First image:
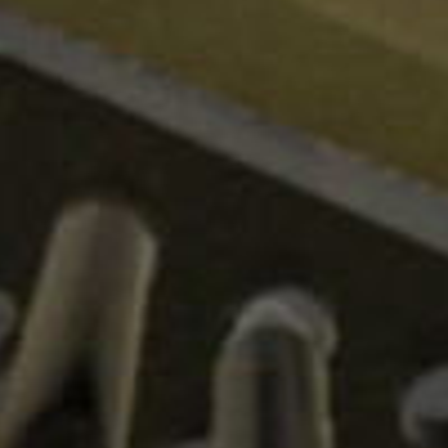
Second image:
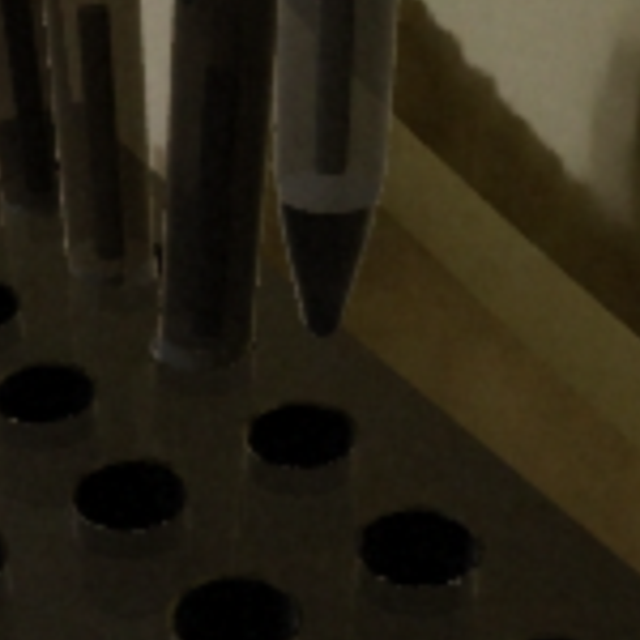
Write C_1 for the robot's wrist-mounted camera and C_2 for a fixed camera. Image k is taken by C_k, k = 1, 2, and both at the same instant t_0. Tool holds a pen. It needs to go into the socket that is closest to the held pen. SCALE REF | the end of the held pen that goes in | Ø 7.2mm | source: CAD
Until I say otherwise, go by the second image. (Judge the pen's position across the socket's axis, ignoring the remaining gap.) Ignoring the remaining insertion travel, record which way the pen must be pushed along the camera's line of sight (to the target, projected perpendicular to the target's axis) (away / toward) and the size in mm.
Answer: Toward, 6.0 mm
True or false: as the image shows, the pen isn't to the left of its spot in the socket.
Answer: True
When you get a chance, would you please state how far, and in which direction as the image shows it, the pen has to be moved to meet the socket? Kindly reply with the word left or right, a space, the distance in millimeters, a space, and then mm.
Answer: left 1.7 mm
